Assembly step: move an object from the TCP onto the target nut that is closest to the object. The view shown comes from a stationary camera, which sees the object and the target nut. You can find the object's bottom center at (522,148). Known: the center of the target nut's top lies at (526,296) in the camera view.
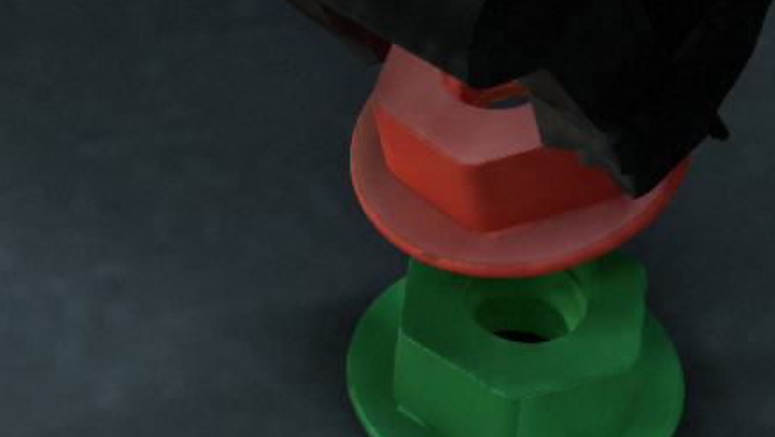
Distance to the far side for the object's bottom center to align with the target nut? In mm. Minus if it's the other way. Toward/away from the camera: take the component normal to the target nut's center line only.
-9.9
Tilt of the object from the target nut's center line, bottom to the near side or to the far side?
Far side
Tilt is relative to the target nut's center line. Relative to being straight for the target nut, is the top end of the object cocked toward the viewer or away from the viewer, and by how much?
Toward the viewer, 5°
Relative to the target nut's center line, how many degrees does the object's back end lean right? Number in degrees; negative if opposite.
-12
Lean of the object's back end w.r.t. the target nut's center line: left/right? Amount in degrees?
12° left
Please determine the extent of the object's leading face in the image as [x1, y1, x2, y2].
[352, 23, 693, 282]
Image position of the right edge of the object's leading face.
(694,145)
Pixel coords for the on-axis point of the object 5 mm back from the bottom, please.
(514,115)
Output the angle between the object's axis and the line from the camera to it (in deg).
42
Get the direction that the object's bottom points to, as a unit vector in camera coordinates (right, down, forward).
[0.19, 0.70, 0.69]
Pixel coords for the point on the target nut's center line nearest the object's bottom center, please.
(535,221)
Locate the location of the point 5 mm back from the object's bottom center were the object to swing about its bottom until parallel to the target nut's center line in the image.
(526,112)
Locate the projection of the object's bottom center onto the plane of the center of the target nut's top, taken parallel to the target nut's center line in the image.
(513,224)
